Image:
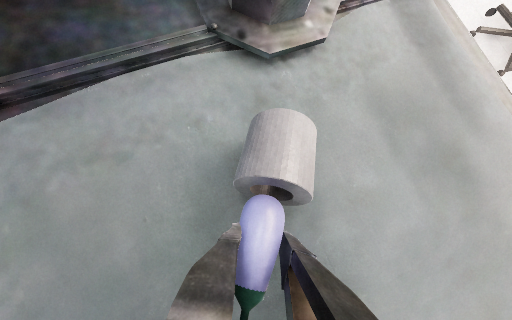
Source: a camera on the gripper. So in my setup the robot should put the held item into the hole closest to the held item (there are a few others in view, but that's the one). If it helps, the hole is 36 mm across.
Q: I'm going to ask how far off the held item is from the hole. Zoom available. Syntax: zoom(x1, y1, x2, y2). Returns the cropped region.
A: zoom(160, 110, 370, 320)
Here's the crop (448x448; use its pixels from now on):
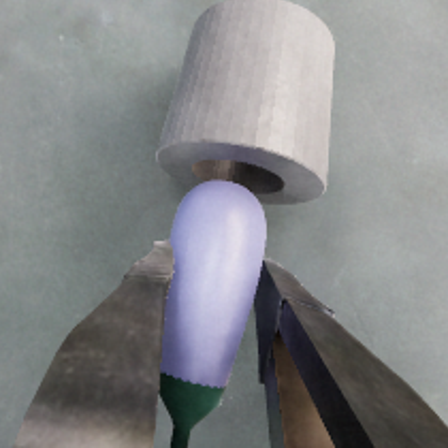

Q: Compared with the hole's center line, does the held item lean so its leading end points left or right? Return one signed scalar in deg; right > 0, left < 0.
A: 0

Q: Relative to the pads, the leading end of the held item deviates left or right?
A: right

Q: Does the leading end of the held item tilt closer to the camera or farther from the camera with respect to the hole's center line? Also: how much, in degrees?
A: farther, 1 degree

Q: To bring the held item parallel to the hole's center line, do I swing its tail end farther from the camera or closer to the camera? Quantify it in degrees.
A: farther, 1 degree

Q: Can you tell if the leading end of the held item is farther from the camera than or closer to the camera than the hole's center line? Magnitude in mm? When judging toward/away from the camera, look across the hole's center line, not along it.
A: Unclear from this view: probably between 7.0 mm closer and 5.0 mm farther. A closer look or another angle would help.

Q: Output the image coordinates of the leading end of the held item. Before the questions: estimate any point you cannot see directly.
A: (227, 183)

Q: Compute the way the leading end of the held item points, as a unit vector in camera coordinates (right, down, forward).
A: [0.20, -0.86, 0.47]

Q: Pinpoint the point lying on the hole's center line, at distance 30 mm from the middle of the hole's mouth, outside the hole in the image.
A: (223, 260)

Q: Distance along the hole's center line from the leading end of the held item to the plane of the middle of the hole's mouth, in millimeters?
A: 2.3 mm

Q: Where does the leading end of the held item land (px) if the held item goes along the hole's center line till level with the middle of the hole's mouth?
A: (228, 178)
